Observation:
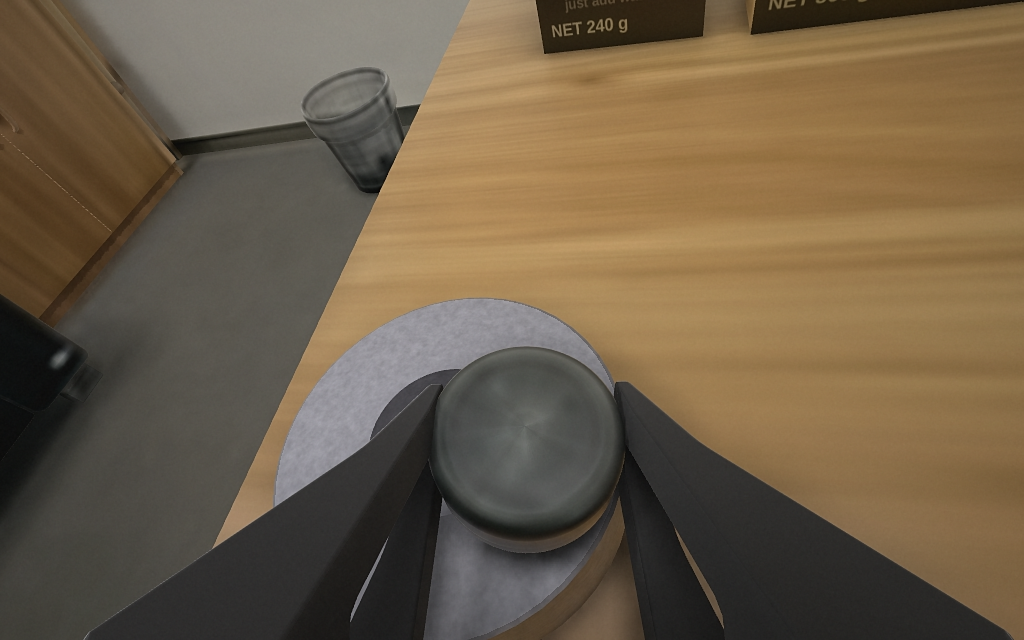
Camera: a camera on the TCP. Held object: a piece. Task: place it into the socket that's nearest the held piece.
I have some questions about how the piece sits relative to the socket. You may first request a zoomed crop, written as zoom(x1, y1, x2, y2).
zoom(260, 70, 830, 640)
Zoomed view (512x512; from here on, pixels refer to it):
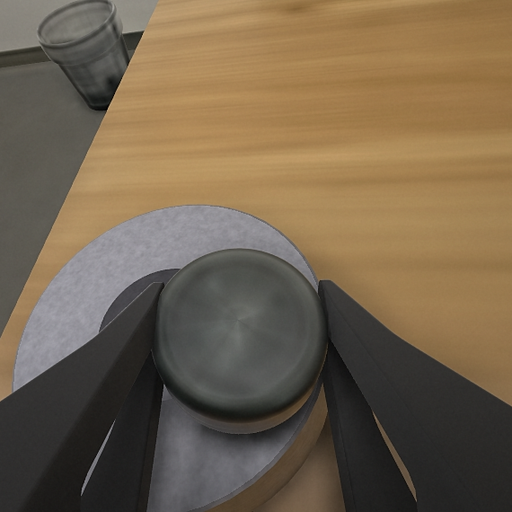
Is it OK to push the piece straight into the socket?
No. Swing the piece's tail end 10 degrees left and 4 degrees up in the image, pivoting on its leading end. Shift the piece 25.5 mm left and 12.2 mm up in the image. Then slide it straight in.
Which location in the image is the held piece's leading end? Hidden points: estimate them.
(239, 346)
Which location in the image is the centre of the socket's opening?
(163, 329)
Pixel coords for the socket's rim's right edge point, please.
(232, 322)
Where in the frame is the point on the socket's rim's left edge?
(97, 335)
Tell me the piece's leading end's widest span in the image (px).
163 px
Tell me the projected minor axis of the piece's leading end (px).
159 px
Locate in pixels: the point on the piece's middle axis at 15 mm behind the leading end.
(238, 325)
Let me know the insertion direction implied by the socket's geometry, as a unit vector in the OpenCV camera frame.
[0.21, 0.60, 0.77]
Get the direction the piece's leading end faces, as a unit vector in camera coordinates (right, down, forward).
[0.04, 0.55, 0.83]
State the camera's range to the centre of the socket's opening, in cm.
14.2 cm
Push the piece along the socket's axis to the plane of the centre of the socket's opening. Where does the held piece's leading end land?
(247, 361)
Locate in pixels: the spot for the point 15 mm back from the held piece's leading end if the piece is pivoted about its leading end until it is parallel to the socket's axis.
(227, 321)
